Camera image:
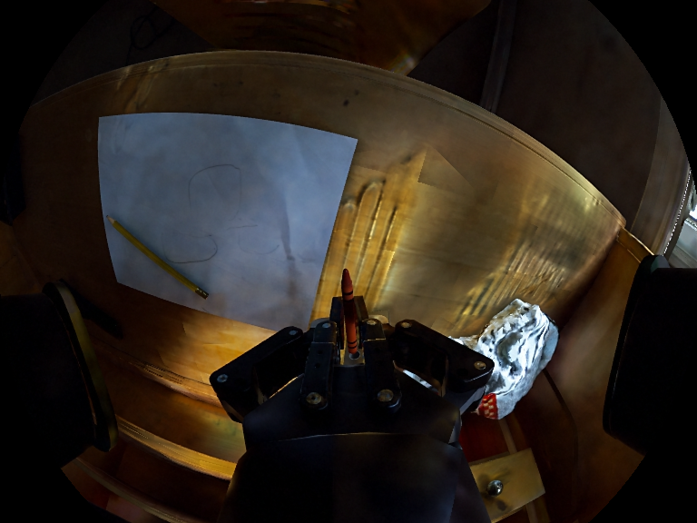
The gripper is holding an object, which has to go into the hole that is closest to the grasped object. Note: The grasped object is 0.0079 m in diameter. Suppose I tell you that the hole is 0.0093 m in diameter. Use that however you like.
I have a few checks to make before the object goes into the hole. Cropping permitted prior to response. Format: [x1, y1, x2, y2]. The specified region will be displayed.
[300, 290, 400, 390]
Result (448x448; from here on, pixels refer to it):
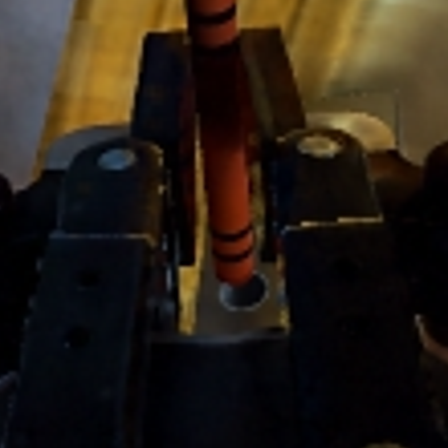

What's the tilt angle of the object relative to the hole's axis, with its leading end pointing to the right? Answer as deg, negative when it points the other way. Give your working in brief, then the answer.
Leading end at (234, 271)
50 mm back along its center line: (217, 89)
If it were straight, that would be at (172, 90)
The difference has a component of 43.3 px to the right
At about 6.05 px/mm, that's 43.3 / 6.05 = 7.2 mm
Its back end leans asin(7.2 / 50) = 8° that way, so its leading end points to the left
Final answer: -8

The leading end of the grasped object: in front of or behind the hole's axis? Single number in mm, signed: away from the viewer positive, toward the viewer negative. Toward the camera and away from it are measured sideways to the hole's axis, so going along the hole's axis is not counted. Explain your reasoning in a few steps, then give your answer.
Leading end at (234, 271), hole at (244, 290)
Gap along the axis ≈ 8.9 mm
Pushed straight in, it lands at (243, 298)
Its miss has a component of 6.6 px toward the viewer
Scale that way ≈ 3.77 px/mm
Offset = 6.6 / 3.77 = 1.8 mm
Final answer: -1.8

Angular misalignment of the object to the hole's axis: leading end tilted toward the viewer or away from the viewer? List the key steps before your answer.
Leading end at (234, 271)
50 mm back along its center line: (217, 89)
If it were straight, that would be at (172, 90)
The difference has a component of 10.1 px toward the viewer
At about 3.88 px/mm, that's 10.1 / 3.88 = 2.6 mm
Its back end leans asin(2.6 / 50) = 3° that way, so its leading end points away from the viewer
Final answer: Away

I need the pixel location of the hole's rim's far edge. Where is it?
(238, 274)

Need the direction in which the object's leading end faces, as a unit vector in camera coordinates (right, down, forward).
[0.06, 0.85, 0.52]

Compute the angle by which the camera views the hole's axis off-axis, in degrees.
39
